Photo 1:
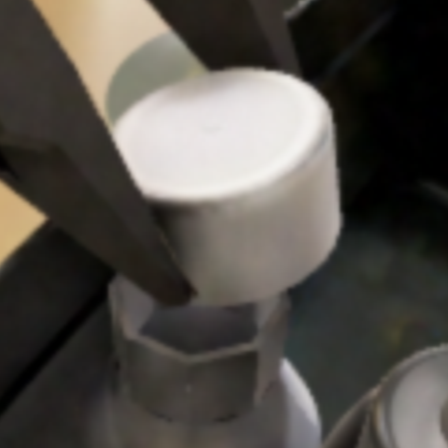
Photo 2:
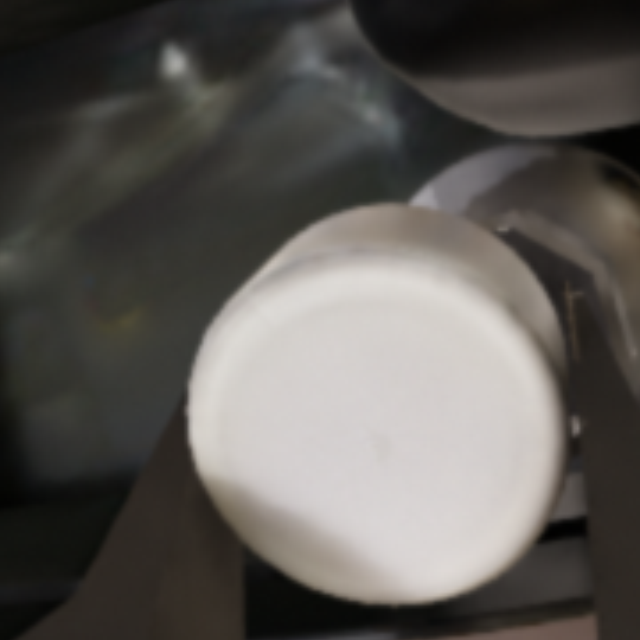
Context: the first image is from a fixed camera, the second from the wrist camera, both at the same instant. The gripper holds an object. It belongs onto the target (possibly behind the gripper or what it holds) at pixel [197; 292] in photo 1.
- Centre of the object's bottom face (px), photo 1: x=233, y=231
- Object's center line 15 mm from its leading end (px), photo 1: x=215, y=152
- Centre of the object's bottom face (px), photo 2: x=402, y=366
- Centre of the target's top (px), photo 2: x=498, y=349
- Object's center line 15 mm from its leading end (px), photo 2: x=386, y=426
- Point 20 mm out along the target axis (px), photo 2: x=464, y=382
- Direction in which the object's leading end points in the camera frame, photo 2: [0.12, -0.23, 0.97]
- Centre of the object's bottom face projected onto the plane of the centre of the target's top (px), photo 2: x=416, y=357
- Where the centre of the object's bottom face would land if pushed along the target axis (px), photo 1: x=231, y=260
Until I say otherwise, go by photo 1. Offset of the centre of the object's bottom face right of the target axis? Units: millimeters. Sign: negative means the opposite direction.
+5
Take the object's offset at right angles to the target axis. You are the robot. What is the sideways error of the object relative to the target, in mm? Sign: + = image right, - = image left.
+5 mm
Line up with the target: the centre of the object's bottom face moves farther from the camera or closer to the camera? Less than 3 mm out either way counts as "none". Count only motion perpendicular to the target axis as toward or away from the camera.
Closer
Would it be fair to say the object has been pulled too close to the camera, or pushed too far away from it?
pushed
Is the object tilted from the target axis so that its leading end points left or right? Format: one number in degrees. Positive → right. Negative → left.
+13
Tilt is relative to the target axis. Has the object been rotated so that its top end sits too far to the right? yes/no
no
